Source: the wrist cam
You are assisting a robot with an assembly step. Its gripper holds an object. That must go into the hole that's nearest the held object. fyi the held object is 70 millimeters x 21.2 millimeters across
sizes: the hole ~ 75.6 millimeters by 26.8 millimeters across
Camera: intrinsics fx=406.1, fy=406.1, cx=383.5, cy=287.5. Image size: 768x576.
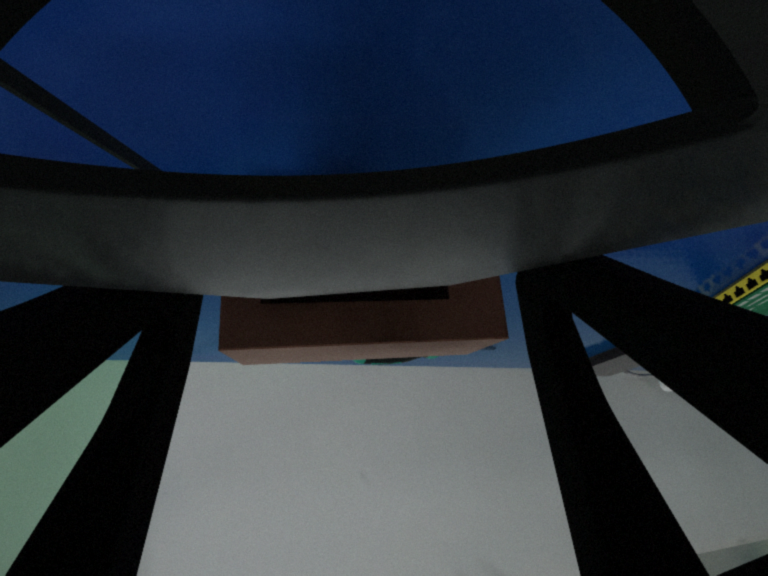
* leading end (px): [358, 264]
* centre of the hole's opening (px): [357, 269]
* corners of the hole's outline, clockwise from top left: [261, 239], [442, 239], [449, 299], [260, 303]
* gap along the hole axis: 11 mm
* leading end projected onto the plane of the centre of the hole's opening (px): [356, 273]
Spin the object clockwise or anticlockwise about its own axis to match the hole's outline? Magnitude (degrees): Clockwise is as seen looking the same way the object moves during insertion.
clockwise, 2.3°
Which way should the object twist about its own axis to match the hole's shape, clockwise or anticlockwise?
clockwise
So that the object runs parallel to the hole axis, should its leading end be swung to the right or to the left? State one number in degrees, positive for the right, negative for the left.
-0.9
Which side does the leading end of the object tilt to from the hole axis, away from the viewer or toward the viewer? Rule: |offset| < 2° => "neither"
away
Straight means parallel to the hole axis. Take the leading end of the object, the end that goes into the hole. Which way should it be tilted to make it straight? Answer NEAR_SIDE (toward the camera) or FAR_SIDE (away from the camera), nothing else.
NEAR_SIDE
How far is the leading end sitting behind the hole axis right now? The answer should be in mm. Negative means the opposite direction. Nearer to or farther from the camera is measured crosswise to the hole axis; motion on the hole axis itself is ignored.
-2
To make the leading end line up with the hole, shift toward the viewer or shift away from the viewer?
away
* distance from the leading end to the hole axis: 2 mm
